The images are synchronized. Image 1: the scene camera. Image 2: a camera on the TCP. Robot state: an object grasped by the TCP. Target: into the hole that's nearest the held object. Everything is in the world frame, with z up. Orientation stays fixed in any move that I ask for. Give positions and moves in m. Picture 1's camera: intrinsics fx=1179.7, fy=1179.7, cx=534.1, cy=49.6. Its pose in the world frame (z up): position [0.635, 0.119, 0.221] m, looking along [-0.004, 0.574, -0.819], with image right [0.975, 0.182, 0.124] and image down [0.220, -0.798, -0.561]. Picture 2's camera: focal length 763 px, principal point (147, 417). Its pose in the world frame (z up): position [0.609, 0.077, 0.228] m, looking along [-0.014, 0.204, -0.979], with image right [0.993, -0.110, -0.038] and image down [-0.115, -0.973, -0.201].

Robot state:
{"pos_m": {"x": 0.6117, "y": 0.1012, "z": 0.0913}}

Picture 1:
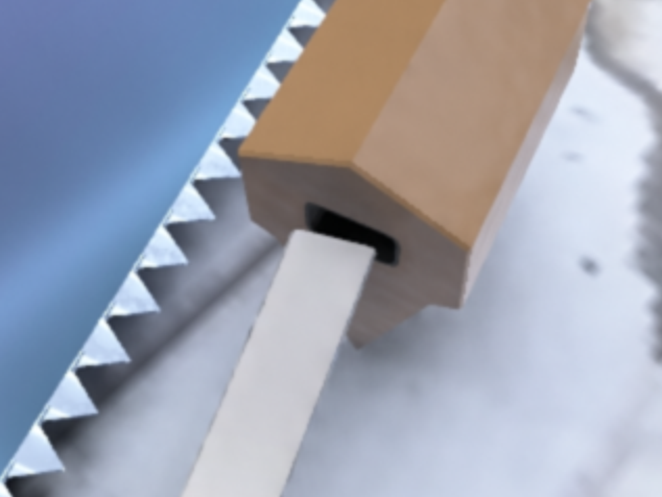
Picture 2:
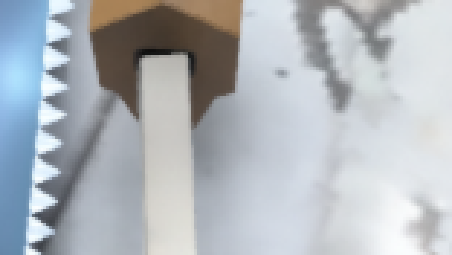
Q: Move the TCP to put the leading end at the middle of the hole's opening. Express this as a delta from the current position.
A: {"x": 0.0009, "y": 0.0044, "z": -0.0064}
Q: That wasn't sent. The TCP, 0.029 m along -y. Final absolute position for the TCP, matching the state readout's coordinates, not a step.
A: {"x": 0.6117, "y": 0.0722, "z": 0.0913}
